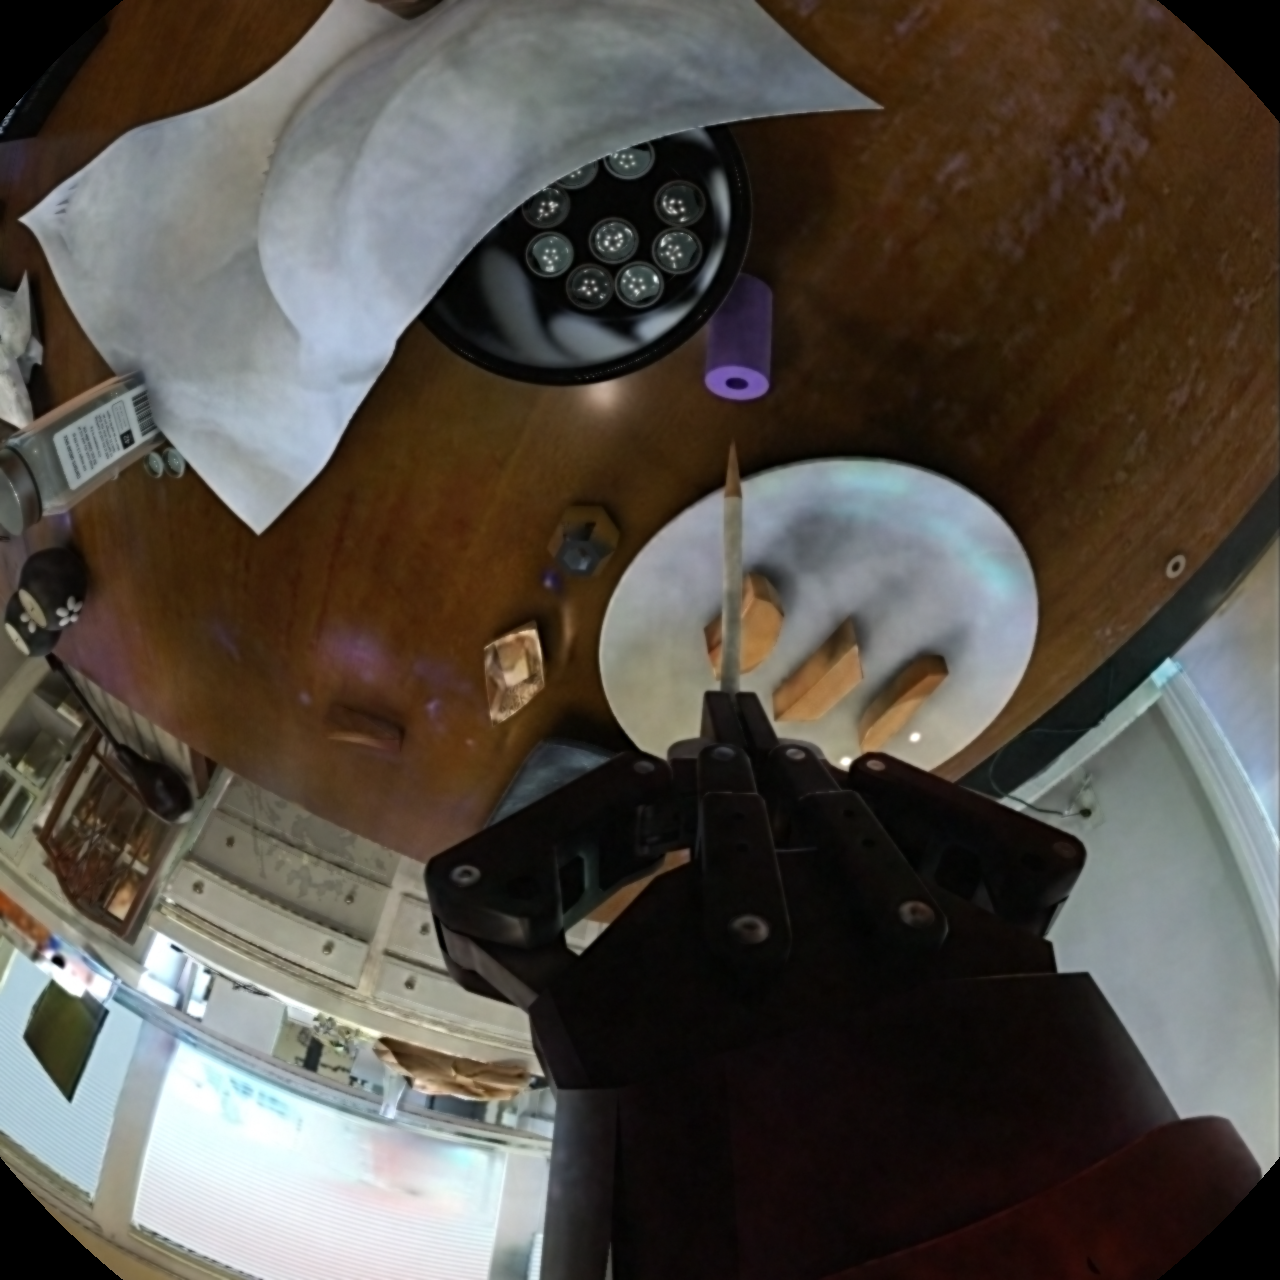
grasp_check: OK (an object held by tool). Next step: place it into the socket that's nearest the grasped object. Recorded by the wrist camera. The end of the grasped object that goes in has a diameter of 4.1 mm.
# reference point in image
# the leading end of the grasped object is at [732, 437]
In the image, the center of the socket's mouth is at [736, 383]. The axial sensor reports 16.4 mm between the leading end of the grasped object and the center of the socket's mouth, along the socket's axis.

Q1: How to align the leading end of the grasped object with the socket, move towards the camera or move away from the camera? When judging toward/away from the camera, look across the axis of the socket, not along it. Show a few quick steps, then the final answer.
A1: Leading end at [732, 437], socket at [736, 383]
Gap along the axis ≈ 16.4 mm
Pushed straight in, it lands at [735, 394]
Its miss has a component of 11.1 px away from the camera
Scale that way ≈ 1.57 px/mm
Offset = 11.1 / 1.57 = 7.1 mm
So: Towards
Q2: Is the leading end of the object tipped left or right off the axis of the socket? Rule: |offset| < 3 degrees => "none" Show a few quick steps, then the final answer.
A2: Leading end at [732, 437]
50 mm back along its center line: [732, 592]
If it were straight, that would be at [718, 590]
The difference has a component of 13.6 px right
At about 3.35 px/mm, that's 13.6 / 3.35 = 4.1 mm
Its back end leans asin(4.1 / 50) = 5° that way, so its leading end points left
So: Left
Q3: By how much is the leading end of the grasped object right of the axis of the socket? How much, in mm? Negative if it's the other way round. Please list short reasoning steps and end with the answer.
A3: Leading end at [732, 437], socket at [736, 383]
Gap along the axis ≈ 16.4 mm
Pushed straight in, it lands at [735, 394]
Its miss has a component of 0.2 px left
Scale that way ≈ 3.09 px/mm
Offset = 0.2 / 3.09 = 0.1 mm
So: -0.1
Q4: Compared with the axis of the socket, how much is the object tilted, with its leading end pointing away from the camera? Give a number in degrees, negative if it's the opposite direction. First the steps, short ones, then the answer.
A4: If it were straight, the object would be seen about 63° from end-on
It's seen about 67° from end-on
Its back end leans 67 - 63 = 4° away from the camera, so its leading end points towards the camera
So: -4
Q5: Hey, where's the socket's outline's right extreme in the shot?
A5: [748, 384]
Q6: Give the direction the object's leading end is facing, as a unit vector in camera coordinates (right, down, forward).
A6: [0.04, -1.00, 0.05]
